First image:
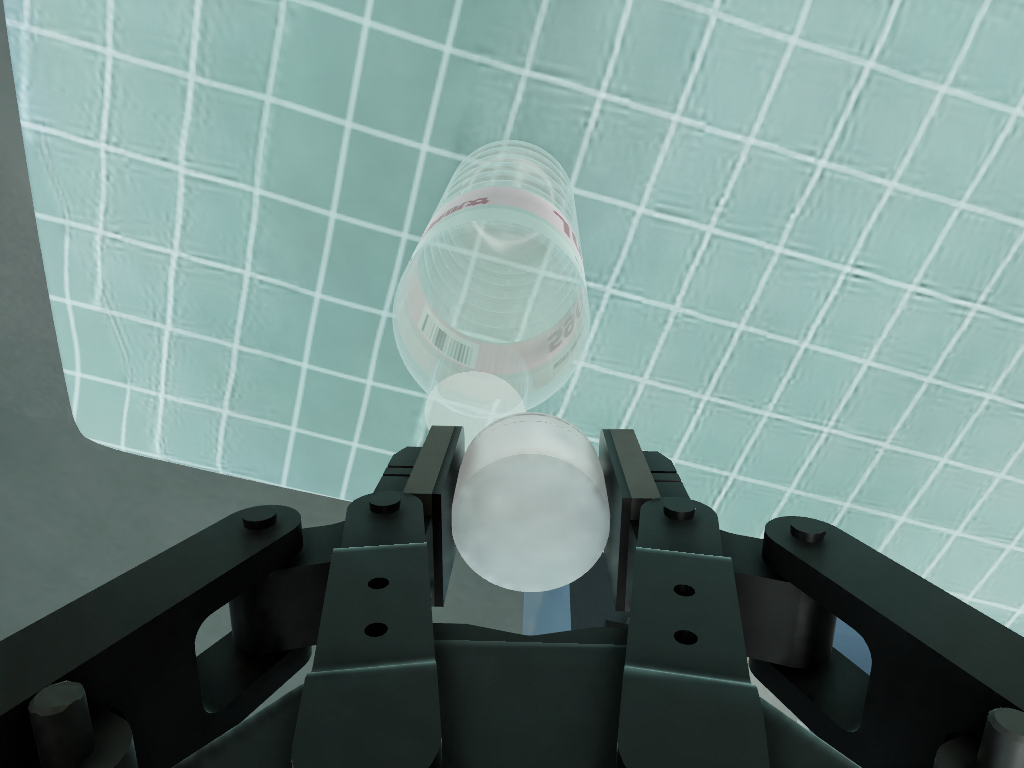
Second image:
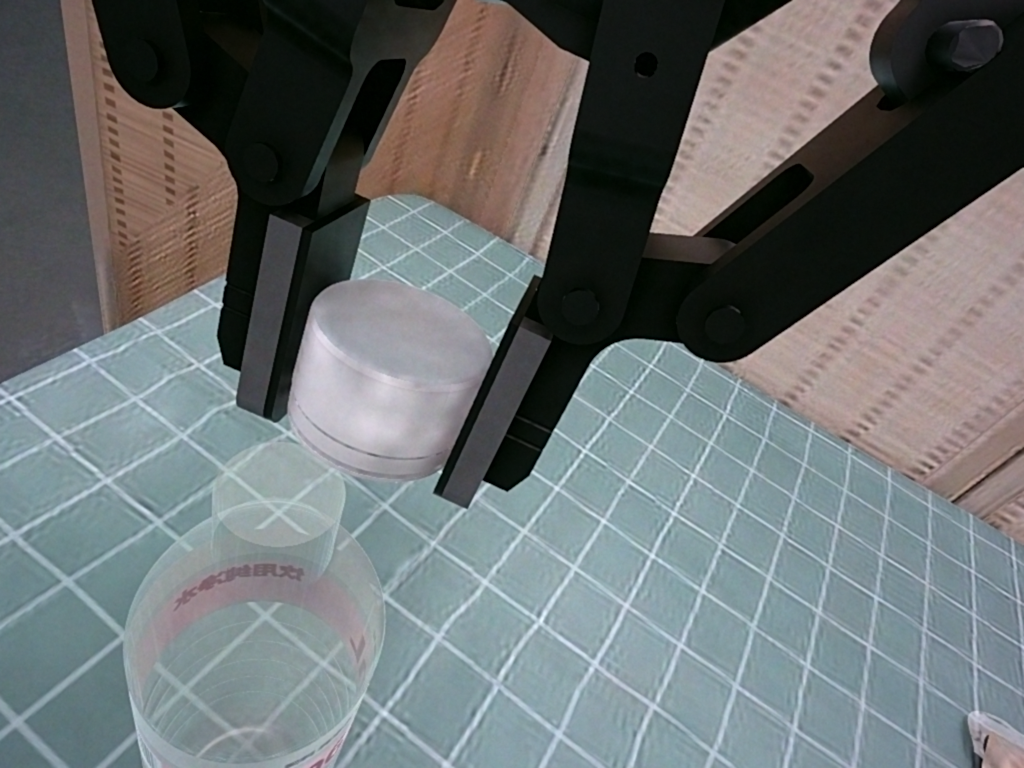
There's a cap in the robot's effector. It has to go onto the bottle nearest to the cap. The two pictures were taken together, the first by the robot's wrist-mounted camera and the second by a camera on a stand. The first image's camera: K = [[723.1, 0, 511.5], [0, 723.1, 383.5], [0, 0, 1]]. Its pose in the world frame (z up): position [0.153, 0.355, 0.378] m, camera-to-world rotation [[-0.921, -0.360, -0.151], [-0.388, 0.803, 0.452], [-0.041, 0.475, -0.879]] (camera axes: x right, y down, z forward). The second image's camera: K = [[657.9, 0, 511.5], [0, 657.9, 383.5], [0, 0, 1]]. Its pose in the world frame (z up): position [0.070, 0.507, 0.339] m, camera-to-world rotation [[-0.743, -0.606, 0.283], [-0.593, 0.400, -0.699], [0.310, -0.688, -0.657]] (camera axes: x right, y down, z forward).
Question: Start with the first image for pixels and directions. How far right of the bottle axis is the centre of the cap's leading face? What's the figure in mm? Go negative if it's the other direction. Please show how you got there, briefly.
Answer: Leading end at (530, 477), bottle at (475, 416)
Gap along the axis ≈ 29.1 mm
Pushed straight on, it lands at (532, 409)
Its miss has a component of 56.7 px right
Scale that way ≈ 3.93 px/mm
Offset = 56.7 / 3.93 = 14.4 mm
So: 14.4
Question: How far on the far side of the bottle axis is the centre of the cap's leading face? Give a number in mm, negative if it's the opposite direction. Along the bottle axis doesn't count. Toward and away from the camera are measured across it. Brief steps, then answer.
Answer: The first image: leading end at (530, 477), bottle at (475, 416)
The second image: leading end at (375, 421), bottle at (281, 491)
Let g be the gap along the axis, d the offset away from the first image's camera, and s the offset to the right in the first image
s ≈ 14.4 mm
In the first image it looks 11.1 mm out along the axis: 0.52 g + 0.85 d - 0.06 s = 11.1
In the second image it looks 13.7 mm out along the axis: 0.57 g - 0.72 d - 0.39 s = 13.7
Solving: g = 29.1 mm, d = -3.8 mm
So: -3.8
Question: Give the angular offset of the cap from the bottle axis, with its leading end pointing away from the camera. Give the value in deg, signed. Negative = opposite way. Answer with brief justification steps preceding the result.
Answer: If it were straight, the cap would be seen about 36° from end-on
It's seen about 26° from end-on
Its tail end leans 36 - 26 = 10° toward the camera, so its leading end points away from the camera
So: 10
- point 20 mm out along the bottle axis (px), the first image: (467, 461)
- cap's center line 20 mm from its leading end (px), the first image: (530, 523)
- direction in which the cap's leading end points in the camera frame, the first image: [0.03, -0.32, 0.95]
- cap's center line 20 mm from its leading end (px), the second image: (405, 330)
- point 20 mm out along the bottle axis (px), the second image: (289, 429)
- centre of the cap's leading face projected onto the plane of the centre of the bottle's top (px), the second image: (351, 511)
